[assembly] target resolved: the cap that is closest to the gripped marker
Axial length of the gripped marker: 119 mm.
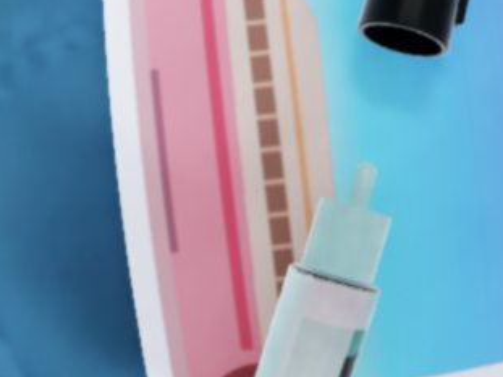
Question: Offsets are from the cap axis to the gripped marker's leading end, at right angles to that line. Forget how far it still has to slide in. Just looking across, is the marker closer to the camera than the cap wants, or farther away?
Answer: farther away
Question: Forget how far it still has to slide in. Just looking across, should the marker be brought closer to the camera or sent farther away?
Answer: closer
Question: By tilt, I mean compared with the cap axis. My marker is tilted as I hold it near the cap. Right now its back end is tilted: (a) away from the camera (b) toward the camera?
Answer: b
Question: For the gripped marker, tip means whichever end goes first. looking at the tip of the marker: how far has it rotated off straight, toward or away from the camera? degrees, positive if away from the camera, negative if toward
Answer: +2.3°
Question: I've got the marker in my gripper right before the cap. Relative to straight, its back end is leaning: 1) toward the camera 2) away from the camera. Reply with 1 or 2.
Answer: 1
